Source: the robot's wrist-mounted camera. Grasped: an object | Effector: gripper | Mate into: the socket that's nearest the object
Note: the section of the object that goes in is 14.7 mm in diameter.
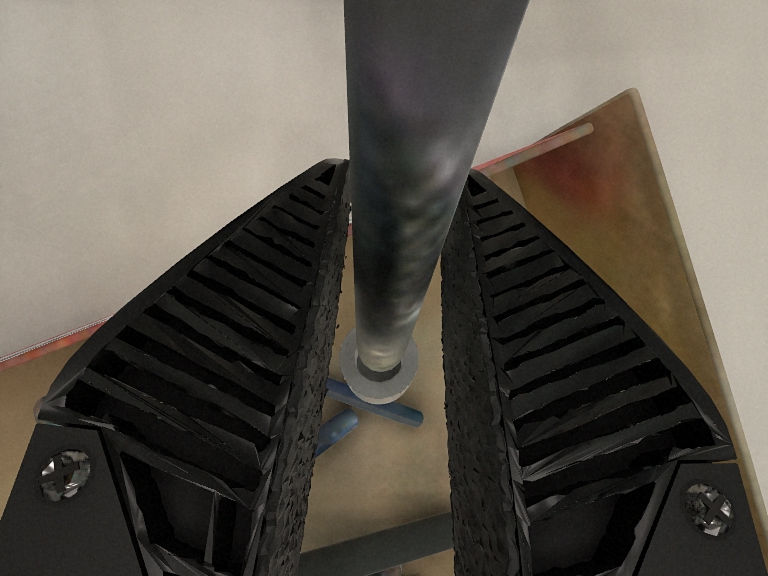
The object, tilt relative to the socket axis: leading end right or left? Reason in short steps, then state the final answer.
Leading end at [380, 350]
50 mm back along its center line: [391, 281]
If it were straight, that would be at [381, 303]
The difference has a component of 9.1 px right
At about 5.18 px/mm, that's 9.1 / 5.18 = 1.8 mm
Its back end leans asin(1.8 / 50) = 2° that way, so its leading end points left
=> Left
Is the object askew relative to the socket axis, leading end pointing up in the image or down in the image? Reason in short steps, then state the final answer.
Leading end at [380, 350]
50 mm back along its center line: [391, 281]
If it were straight, that would be at [381, 303]
The difference has a component of 22.2 px up in the image
At about 4.92 px/mm, that's 22.2 / 4.92 = 4.5 mm
Its back end leans asin(4.5 / 50) = 5° that way, so its leading end points down in the image
=> Down
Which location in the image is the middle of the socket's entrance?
[379, 357]
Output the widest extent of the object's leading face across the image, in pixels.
45 px
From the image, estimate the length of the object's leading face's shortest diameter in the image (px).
43 px
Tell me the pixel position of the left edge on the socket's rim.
[354, 357]
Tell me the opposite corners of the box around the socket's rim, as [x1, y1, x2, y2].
[354, 333, 403, 381]
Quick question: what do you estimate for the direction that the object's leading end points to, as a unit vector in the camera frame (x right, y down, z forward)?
[-0.05, 0.40, 0.91]
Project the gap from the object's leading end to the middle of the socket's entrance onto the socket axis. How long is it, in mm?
Hard to tell when looking along the axis: probably 8 to 23 mm. A look from the side would settle it.
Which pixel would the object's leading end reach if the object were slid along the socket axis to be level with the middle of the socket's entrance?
[380, 356]
